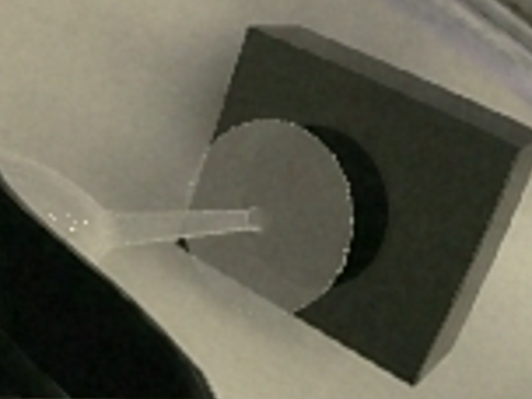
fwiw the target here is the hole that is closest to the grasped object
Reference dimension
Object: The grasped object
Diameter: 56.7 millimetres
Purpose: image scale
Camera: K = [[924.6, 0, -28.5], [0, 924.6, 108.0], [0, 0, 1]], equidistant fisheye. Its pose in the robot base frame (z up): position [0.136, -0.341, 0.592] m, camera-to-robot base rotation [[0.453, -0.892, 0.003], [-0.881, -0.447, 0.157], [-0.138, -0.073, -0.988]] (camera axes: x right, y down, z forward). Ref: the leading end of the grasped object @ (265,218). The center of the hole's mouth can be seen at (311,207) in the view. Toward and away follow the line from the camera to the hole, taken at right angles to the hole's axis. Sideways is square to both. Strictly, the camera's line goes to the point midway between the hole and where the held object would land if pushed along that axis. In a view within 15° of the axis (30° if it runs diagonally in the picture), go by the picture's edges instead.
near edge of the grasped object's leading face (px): (349,186)
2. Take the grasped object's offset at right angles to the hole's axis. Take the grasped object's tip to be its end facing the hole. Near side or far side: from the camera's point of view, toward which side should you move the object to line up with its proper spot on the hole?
Far side
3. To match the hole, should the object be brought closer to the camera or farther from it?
Farther
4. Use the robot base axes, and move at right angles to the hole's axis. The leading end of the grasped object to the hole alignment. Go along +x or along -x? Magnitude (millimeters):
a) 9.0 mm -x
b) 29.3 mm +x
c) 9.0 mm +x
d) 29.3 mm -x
a
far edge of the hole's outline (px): (246,231)
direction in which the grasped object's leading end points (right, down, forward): [0.74, 0.05, 0.67]
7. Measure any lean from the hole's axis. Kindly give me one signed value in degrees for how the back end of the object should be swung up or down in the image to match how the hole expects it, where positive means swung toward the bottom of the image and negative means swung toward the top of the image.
+7°
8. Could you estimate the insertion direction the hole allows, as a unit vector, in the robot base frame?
[0.39, -0.49, -0.78]
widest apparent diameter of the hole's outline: 165 px
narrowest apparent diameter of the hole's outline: 145 px
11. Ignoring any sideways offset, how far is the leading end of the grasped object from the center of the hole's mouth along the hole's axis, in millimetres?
Hard to tell at this size: about 26 to 59 mm. A closer look would help.
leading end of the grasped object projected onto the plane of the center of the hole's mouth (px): (340,190)
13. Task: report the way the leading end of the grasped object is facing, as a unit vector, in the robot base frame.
[0.29, -0.57, -0.76]
